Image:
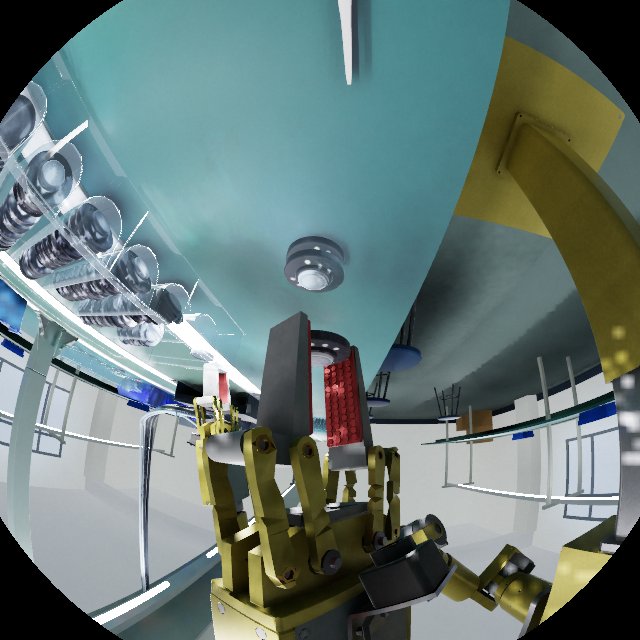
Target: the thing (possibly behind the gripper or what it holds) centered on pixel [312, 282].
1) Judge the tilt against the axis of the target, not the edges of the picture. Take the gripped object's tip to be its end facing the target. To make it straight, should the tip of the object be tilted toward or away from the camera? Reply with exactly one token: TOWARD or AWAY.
TOWARD
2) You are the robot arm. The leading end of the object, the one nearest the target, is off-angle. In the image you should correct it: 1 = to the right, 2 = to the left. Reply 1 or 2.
1
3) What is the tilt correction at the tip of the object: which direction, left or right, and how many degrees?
Right, 2°
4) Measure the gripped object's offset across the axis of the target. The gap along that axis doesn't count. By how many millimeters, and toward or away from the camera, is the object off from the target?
10.2 mm away from the camera.
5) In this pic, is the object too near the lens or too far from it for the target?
Too far
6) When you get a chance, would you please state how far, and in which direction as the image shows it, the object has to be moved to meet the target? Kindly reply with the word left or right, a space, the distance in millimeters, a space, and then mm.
left 6.7 mm
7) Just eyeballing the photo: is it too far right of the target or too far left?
It's too far right.
